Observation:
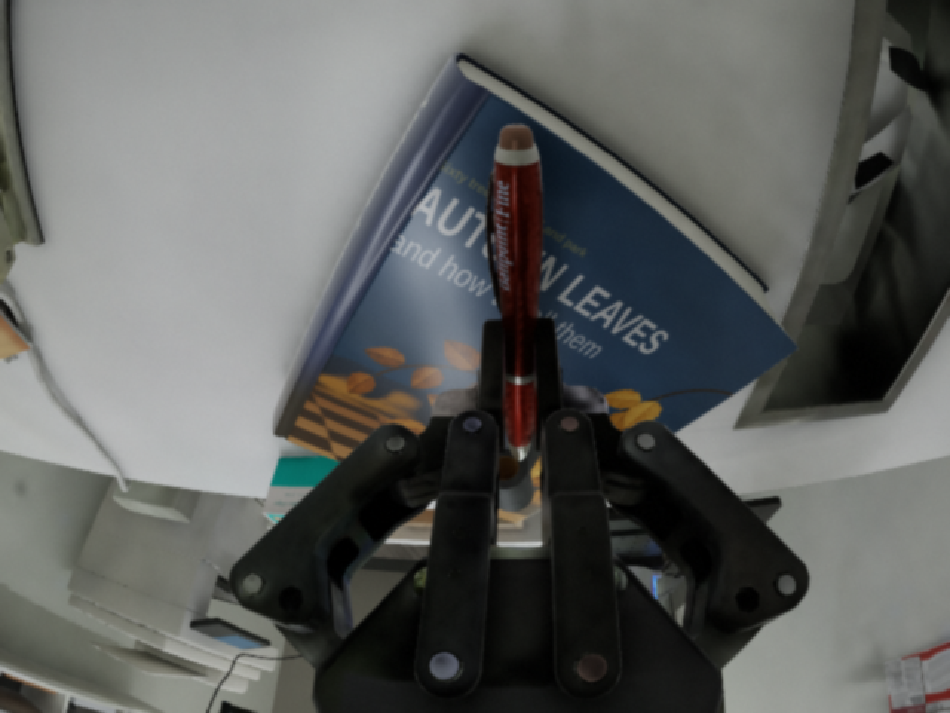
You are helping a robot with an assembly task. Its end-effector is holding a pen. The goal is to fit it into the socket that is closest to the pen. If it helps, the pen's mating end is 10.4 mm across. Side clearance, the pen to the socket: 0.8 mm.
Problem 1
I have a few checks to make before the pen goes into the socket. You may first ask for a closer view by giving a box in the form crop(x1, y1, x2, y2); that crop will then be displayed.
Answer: crop(450, 390, 600, 540)
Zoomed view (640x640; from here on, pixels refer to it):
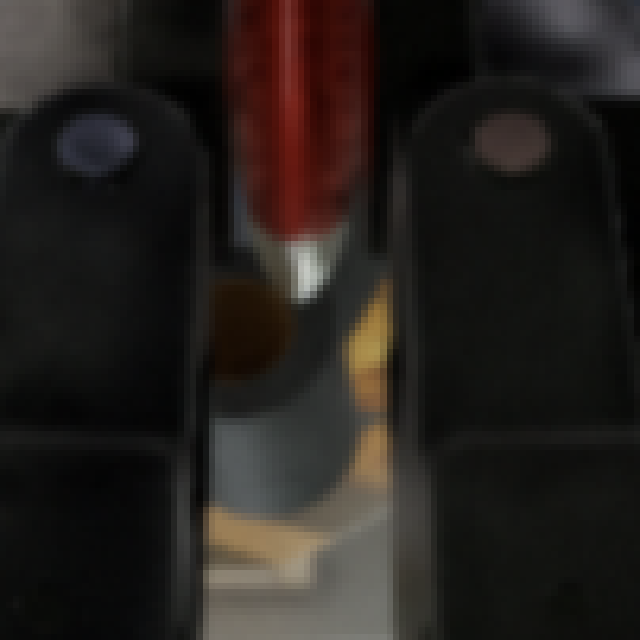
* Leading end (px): (296, 286)
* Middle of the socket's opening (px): (234, 330)
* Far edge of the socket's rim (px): (221, 284)
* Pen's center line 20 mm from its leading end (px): (297, 168)
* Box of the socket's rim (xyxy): [179, 282, 290, 378]
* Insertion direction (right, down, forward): [0.21, 0.69, 0.69]
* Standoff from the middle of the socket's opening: 11.1 mm
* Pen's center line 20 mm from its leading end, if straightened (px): (267, 174)
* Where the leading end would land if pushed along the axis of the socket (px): (311, 341)

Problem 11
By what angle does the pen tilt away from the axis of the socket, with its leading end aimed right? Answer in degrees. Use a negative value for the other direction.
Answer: -8

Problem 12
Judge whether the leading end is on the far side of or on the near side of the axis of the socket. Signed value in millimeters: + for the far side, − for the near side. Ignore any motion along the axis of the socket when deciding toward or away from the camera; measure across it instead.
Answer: -4.0

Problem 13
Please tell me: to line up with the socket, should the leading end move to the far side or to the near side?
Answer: Far side
